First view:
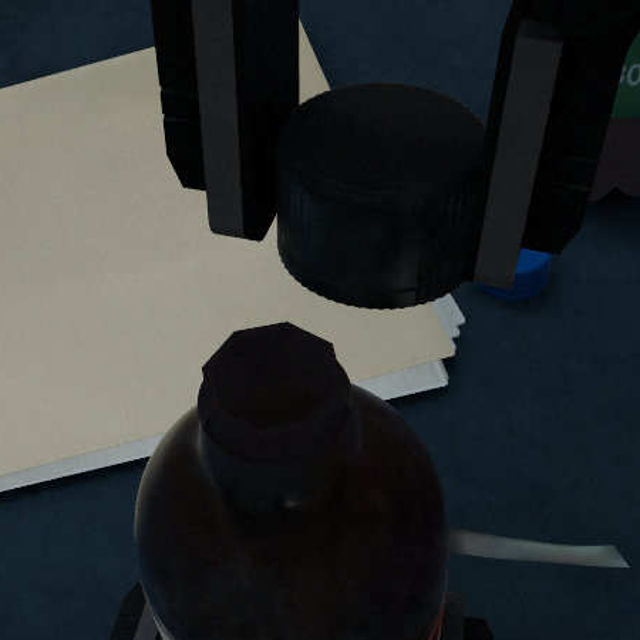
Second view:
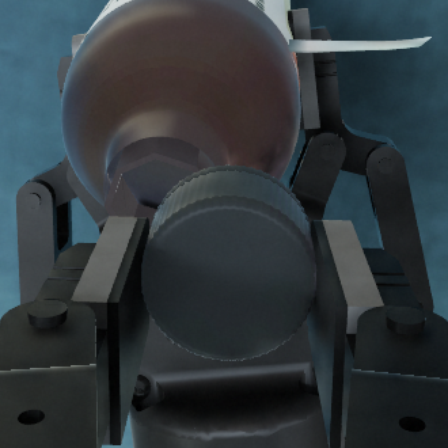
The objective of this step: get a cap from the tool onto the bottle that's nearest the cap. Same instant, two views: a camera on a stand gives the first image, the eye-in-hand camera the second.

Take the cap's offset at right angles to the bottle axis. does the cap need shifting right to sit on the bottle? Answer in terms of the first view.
no
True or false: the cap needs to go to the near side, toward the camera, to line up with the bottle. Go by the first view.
True
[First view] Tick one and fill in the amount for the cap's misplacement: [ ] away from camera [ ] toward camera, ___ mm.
Away from camera, 2.1 mm
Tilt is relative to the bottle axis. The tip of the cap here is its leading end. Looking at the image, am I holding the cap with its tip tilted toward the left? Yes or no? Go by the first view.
Yes
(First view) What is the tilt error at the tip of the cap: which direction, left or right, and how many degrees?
Left, 3°
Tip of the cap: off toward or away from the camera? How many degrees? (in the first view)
Toward, 9°
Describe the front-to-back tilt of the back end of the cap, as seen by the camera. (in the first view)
Leaning away from the camera
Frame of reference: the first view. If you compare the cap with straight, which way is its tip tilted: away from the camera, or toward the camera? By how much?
Toward the camera, 9 degrees
